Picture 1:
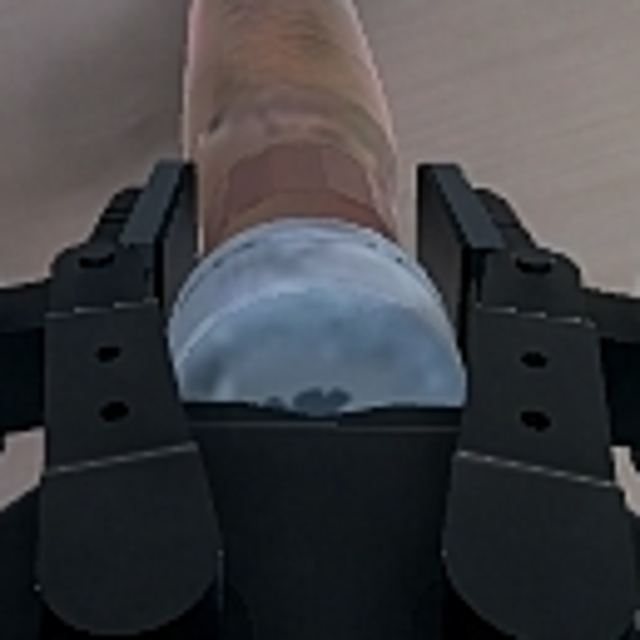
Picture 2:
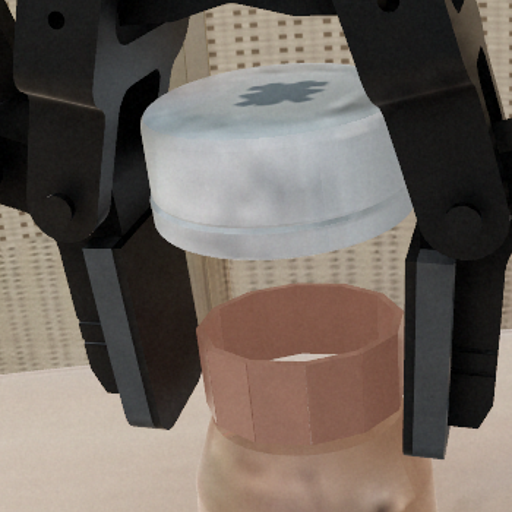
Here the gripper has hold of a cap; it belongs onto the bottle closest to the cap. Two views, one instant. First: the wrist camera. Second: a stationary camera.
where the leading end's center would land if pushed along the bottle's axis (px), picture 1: (302, 260)
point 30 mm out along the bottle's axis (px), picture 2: (287, 142)

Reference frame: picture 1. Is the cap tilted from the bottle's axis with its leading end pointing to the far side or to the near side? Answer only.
far side

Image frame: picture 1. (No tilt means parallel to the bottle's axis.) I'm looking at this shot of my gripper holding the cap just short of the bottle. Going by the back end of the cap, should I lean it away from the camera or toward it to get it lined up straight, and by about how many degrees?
Away from the camera, 8°
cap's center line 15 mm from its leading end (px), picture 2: (274, 108)
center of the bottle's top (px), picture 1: (302, 276)
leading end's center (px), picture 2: (285, 200)
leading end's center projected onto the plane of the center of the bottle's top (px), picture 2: (294, 326)
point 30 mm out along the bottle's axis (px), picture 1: (310, 415)

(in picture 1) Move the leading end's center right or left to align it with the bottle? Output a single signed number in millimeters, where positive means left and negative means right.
0.2
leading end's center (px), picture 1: (308, 350)
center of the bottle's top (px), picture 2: (299, 318)
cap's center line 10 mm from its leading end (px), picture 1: (311, 395)

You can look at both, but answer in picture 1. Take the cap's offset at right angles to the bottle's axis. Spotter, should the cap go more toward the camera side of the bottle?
No

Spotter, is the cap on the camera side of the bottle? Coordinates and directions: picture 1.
Yes

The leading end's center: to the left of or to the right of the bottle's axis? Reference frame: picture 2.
left

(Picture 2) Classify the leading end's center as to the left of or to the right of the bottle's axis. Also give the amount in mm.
left, 1.0 mm
